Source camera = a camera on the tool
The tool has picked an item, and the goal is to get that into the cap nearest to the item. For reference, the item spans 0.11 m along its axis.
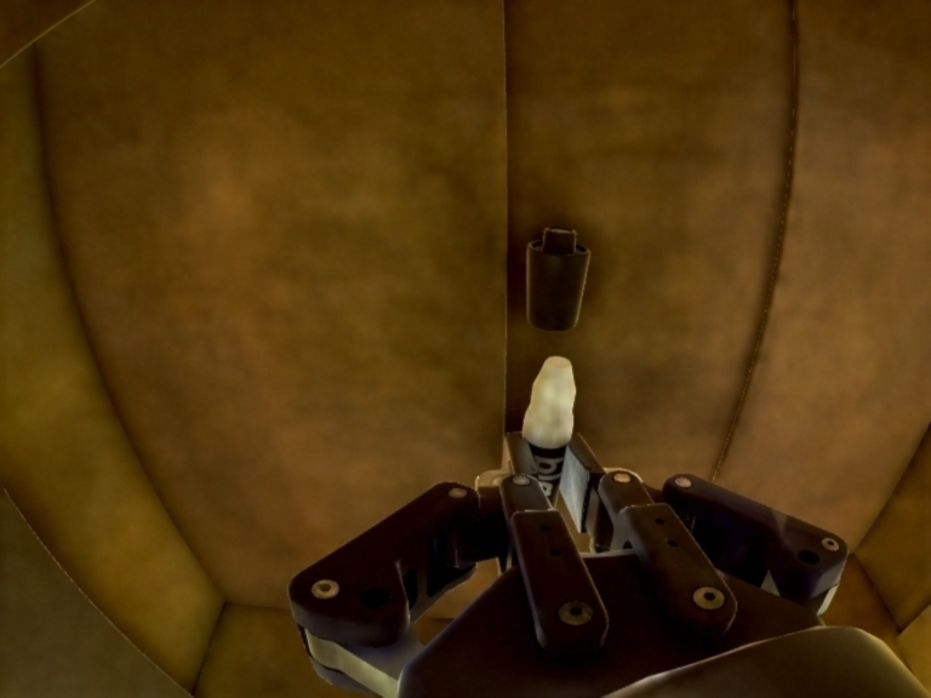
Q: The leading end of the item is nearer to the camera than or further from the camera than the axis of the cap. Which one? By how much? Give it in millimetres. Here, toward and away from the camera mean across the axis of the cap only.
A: Further, 1.6 mm
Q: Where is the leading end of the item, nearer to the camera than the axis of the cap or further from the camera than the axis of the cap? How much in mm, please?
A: Further, 1.6 mm
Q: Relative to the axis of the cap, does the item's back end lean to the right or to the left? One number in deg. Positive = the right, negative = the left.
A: -1
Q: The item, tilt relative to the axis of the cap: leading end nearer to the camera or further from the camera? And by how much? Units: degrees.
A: Further, 1 degree
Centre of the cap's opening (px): (551, 319)
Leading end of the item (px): (558, 362)
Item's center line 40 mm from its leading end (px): (542, 457)
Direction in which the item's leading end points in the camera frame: [0.04, -0.89, -0.46]
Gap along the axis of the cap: 15.0 mm
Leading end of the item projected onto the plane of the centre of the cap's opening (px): (563, 319)
